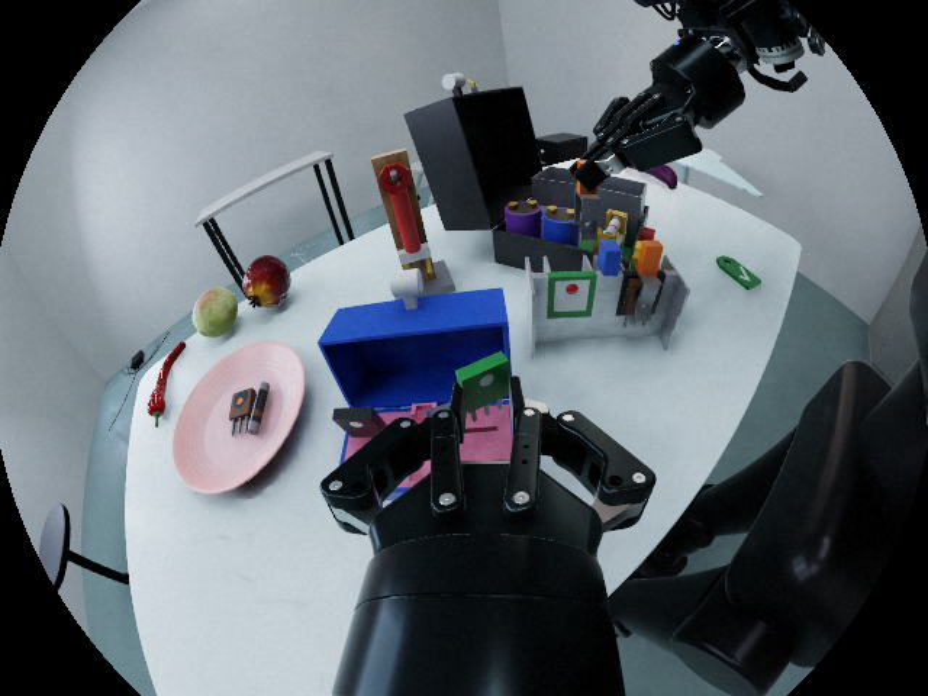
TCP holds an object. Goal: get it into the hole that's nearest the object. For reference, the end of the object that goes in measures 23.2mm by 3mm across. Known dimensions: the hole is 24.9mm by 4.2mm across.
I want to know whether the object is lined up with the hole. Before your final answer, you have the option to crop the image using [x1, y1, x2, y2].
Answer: [420, 300, 570, 450]
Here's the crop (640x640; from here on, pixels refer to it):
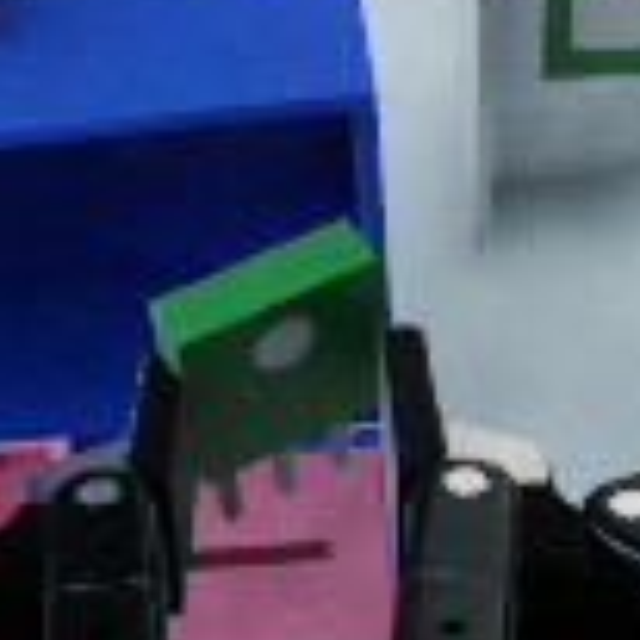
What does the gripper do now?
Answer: Roll the object 25° clockwise, as seen from its back end. Shift the object 6.3 mm left and 1.1 mm toward the camera. Then guide it straight in.
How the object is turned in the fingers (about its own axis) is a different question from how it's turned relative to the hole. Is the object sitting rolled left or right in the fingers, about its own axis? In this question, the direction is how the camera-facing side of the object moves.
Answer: Right
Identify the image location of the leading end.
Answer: (287, 494)
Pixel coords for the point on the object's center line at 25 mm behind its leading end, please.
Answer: (277, 406)
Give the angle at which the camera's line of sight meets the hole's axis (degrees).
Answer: 29
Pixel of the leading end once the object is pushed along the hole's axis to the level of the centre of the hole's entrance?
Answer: (294, 543)
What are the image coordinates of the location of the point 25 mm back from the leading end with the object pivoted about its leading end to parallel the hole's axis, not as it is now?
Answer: (273, 409)
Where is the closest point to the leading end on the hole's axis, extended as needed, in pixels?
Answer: (249, 507)
